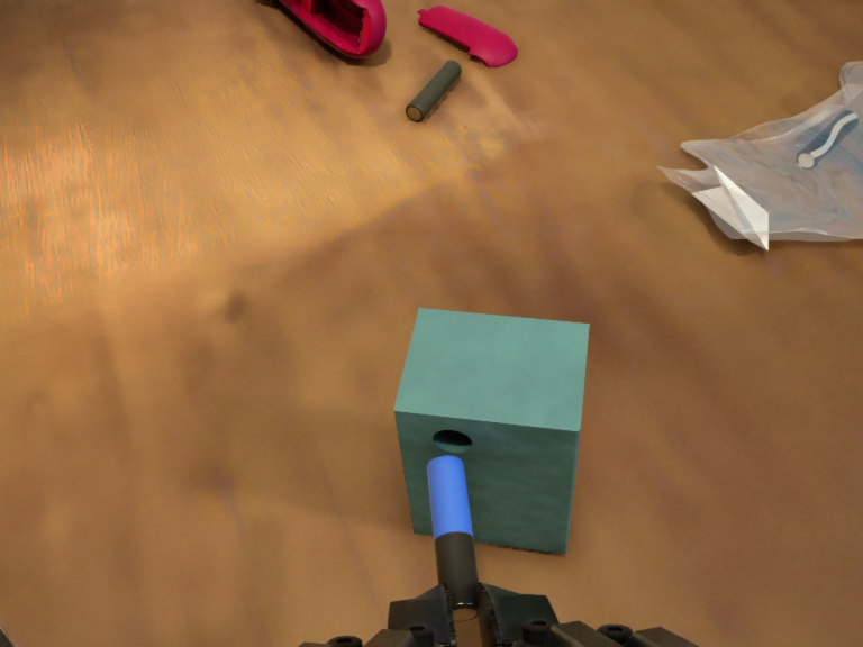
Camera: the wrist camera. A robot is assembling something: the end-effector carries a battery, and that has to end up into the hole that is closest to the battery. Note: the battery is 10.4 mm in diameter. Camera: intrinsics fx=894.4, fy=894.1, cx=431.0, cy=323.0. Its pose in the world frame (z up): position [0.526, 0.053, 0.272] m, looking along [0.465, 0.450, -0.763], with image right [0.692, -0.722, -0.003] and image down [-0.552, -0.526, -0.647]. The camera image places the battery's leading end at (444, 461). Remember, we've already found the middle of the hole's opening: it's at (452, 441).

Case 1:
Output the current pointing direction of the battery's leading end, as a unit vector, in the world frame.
[0.66, 0.75, 0.00]

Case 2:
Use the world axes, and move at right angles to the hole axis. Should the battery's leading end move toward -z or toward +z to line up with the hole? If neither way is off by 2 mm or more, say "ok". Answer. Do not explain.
+z

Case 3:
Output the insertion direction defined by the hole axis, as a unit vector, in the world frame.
[0.83, 0.55, 0.00]

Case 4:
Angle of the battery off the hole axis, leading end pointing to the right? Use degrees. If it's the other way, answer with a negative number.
-15.2

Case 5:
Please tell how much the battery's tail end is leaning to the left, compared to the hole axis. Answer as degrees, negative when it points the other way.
-15.2

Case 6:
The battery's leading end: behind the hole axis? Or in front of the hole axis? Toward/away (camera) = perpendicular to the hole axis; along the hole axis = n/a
behind

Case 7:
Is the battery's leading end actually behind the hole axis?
yes

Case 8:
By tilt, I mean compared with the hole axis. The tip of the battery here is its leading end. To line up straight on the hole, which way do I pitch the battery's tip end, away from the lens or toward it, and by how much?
Toward the lens, 1.5°

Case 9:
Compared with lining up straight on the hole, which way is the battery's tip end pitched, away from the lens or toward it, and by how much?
Away from the lens, 1.5°

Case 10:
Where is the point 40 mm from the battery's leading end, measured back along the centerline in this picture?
(460, 598)

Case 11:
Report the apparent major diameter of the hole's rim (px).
40 px

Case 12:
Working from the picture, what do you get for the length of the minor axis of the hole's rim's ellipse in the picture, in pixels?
22 px

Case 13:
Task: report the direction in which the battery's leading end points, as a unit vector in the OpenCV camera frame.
[-0.09, -0.76, 0.65]

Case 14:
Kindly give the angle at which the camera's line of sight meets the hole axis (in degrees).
57.6°

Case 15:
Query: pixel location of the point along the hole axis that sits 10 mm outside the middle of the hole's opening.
(446, 472)

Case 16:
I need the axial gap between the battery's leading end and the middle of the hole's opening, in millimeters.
5.0 mm

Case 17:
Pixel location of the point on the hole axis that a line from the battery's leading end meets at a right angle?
(449, 456)

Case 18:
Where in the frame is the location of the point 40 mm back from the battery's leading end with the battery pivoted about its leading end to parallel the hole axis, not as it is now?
(418, 596)

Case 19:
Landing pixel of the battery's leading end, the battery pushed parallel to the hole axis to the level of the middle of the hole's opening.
(447, 446)
